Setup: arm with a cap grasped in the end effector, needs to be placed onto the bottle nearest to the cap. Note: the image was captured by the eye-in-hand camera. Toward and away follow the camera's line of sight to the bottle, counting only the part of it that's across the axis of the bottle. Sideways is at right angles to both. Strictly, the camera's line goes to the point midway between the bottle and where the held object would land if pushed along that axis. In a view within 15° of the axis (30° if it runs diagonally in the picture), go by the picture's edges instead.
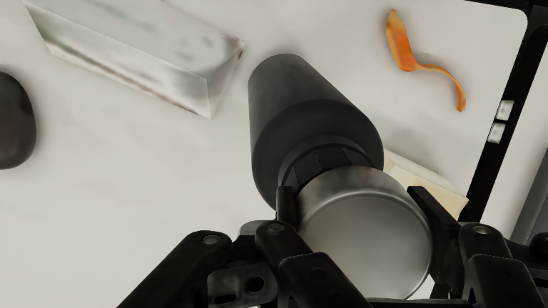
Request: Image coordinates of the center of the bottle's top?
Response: [341, 214]

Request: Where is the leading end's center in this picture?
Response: [351, 224]

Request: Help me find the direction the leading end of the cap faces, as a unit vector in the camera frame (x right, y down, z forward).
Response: [0.03, -0.29, 0.96]

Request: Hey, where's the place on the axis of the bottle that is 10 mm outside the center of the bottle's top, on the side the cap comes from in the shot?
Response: [347, 227]

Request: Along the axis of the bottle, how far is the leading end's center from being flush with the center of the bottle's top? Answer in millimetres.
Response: 5.5 mm

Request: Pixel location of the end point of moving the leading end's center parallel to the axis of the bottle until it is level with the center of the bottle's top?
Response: [348, 217]

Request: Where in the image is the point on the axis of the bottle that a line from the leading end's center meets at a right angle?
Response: [344, 221]

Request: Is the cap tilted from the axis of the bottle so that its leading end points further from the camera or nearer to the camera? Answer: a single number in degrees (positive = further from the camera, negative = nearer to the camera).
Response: 6

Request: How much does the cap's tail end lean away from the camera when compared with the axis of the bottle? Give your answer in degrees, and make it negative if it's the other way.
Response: -6

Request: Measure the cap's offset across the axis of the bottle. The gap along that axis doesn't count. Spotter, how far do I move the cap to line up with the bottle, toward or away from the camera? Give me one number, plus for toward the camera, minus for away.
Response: +2.6 mm
